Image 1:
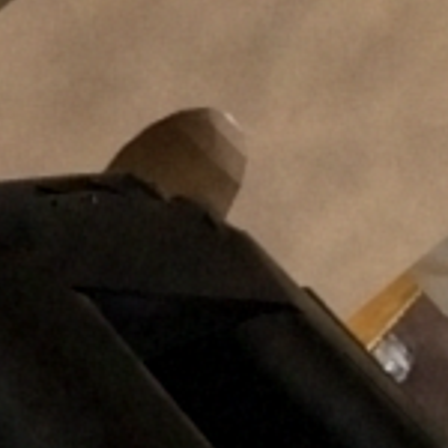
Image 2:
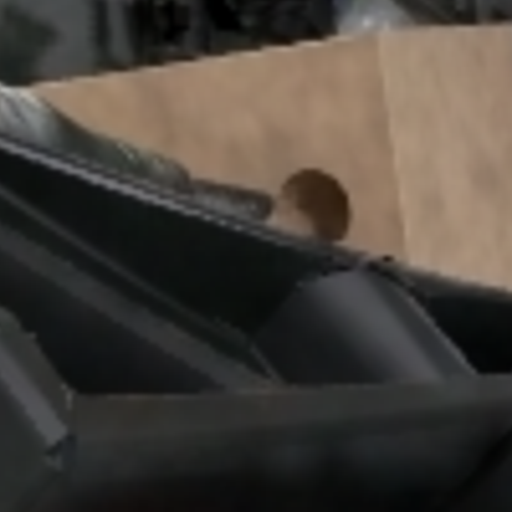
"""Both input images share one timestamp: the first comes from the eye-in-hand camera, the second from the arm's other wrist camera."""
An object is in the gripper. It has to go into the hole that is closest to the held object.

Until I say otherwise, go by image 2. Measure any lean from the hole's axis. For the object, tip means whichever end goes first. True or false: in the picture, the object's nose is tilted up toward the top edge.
False
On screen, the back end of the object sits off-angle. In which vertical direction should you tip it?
Down
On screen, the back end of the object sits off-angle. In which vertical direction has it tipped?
Up
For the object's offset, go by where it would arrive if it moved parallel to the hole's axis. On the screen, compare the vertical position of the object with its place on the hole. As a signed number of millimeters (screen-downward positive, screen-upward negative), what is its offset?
-2.4 mm
